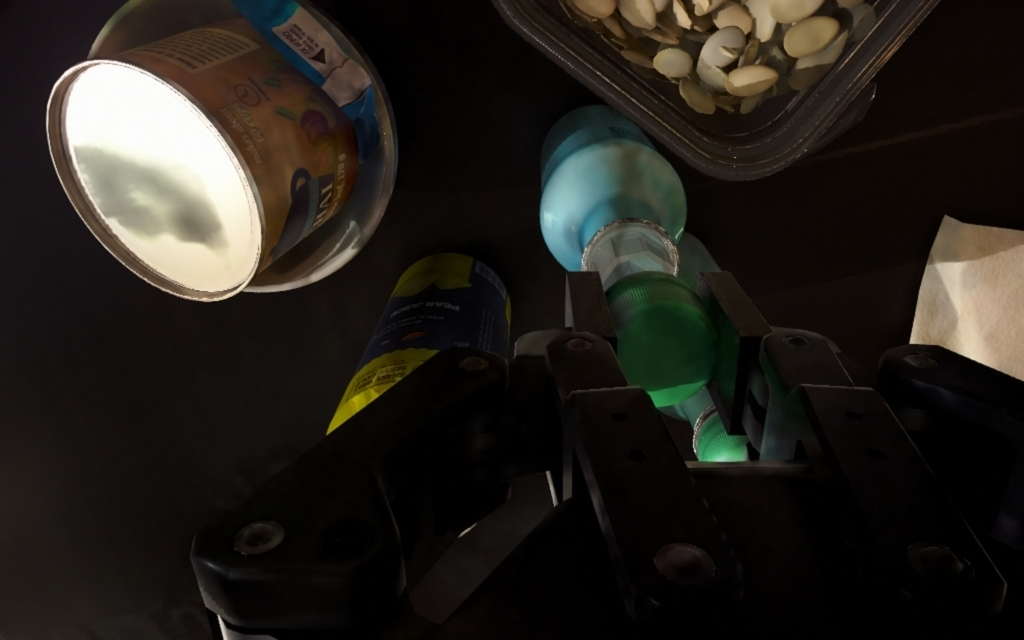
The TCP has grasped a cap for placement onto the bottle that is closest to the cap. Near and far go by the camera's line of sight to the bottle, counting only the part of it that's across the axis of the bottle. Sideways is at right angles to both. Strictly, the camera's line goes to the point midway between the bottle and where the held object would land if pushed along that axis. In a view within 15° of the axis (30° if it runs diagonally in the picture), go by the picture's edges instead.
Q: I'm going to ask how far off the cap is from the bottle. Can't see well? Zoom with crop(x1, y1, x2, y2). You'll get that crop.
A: crop(540, 230, 720, 410)
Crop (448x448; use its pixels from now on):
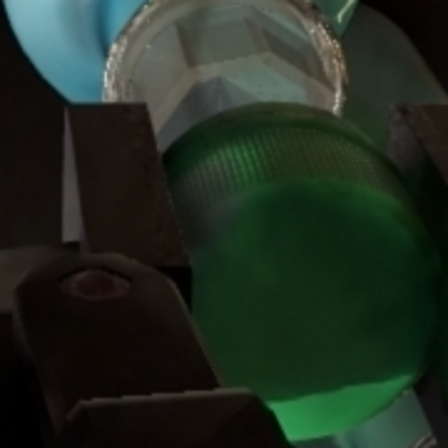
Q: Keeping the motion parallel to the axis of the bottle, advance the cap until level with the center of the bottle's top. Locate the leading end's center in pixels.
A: x=247, y=171
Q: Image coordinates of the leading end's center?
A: x=265, y=224
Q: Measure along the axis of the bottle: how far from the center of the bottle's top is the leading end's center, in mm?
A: 13 mm
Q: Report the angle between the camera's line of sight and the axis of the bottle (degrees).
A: 23
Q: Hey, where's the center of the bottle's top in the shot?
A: x=245, y=150
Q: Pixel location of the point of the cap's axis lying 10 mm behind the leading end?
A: x=283, y=271
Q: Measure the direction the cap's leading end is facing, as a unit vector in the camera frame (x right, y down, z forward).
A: [0.01, -0.41, 0.91]
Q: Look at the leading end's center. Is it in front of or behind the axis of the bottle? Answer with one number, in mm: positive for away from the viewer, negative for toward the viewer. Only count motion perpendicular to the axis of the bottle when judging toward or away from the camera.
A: 2
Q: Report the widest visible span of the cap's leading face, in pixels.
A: 270
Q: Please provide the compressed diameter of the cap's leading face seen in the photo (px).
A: 237
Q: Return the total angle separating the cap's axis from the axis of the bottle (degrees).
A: 1
